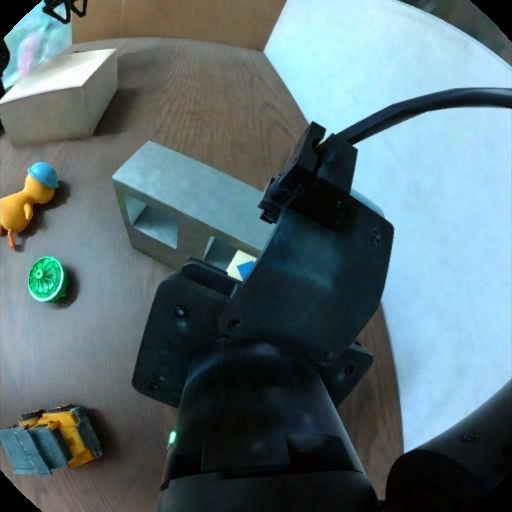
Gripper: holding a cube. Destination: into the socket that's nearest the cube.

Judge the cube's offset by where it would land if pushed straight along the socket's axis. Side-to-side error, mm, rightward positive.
22.2 mm
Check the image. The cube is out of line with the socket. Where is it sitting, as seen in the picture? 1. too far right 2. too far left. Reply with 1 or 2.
1
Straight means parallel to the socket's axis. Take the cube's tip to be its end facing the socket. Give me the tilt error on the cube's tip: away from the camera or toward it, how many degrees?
Toward the camera, 2°
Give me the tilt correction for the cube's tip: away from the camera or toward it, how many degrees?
Away from the camera, 2°
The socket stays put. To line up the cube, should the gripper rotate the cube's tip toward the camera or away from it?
Rotate the tip 2° away from the camera.
